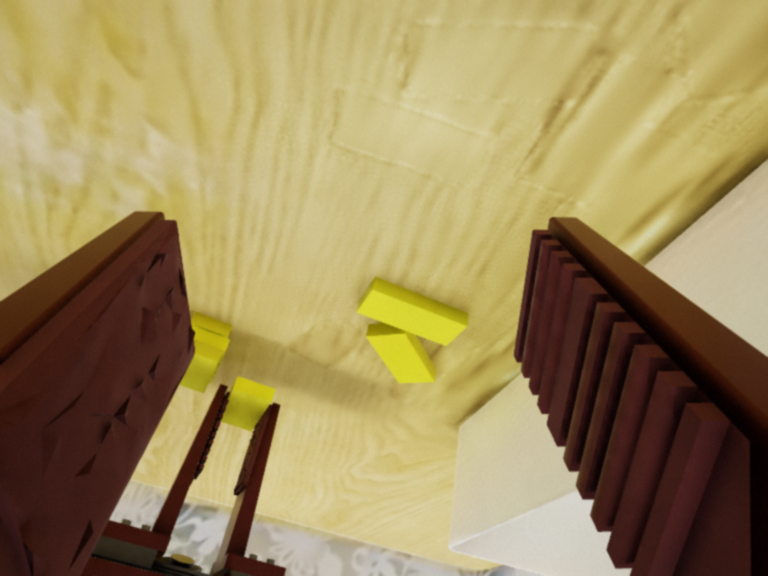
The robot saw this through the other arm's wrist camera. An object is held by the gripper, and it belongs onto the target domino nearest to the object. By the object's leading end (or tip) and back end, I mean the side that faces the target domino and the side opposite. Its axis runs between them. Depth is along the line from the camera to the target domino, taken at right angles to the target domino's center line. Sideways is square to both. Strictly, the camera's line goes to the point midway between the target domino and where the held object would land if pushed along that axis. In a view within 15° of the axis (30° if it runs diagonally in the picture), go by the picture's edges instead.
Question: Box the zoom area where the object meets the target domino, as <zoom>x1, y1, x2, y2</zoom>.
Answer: <zoom>140, 280, 400, 540</zoom>
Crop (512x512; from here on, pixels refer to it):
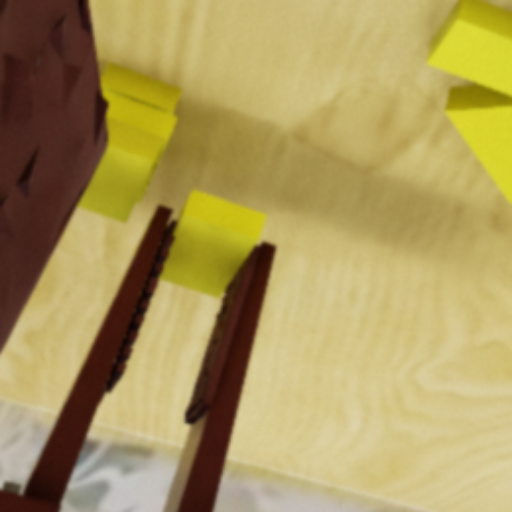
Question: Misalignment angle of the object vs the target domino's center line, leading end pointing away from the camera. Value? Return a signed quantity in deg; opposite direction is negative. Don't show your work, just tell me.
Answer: 2
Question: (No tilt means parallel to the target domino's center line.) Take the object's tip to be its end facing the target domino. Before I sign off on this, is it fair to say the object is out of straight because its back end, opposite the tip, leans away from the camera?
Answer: No
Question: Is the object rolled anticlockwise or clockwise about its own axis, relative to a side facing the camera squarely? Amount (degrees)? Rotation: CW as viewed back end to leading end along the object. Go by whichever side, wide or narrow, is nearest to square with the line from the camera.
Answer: 4 degrees clockwise
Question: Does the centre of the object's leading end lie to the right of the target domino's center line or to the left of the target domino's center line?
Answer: right
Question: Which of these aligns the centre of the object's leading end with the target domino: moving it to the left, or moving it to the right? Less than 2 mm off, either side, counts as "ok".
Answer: left
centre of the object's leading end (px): (211, 234)
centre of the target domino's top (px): (102, 182)
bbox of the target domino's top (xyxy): [55, 133, 155, 224]
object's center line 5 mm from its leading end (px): (205, 251)
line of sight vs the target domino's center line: 67 degrees
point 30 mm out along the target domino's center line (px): (56, 287)
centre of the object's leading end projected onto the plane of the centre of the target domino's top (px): (215, 221)
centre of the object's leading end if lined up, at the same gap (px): (97, 194)
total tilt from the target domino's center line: 2 degrees
